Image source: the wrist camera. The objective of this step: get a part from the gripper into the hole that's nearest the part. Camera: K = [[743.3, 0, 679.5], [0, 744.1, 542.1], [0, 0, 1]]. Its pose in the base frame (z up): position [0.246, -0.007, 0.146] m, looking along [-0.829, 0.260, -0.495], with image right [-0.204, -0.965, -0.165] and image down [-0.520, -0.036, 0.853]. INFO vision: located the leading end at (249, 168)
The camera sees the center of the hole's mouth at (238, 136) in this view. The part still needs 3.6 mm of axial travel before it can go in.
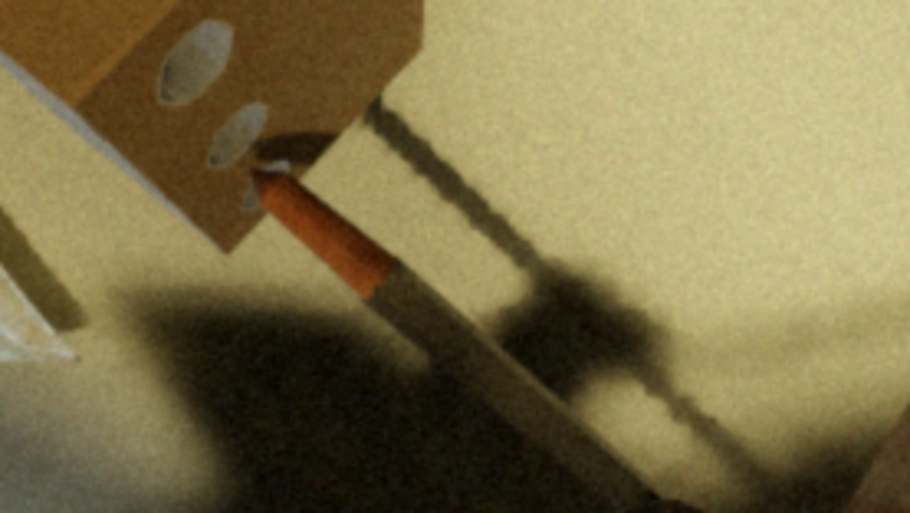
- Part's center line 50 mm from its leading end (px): (553, 425)
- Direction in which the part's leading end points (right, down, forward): [-0.64, -0.54, -0.55]
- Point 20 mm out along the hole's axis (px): (377, 259)
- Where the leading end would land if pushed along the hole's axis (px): (221, 144)

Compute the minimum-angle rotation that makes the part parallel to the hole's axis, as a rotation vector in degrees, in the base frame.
[-4, 8, 9]

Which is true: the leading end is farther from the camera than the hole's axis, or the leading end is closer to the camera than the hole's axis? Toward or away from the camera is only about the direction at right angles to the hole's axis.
Closer

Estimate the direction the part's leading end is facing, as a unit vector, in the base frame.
[0.87, 0.49, -0.08]

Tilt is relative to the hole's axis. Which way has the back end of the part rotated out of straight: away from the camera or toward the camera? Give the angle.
Away from the camera, 13°

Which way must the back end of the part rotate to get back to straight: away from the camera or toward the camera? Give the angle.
Toward the camera, 13°

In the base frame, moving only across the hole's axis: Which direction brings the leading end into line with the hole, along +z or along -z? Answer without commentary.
-z
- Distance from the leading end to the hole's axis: 2.9 mm
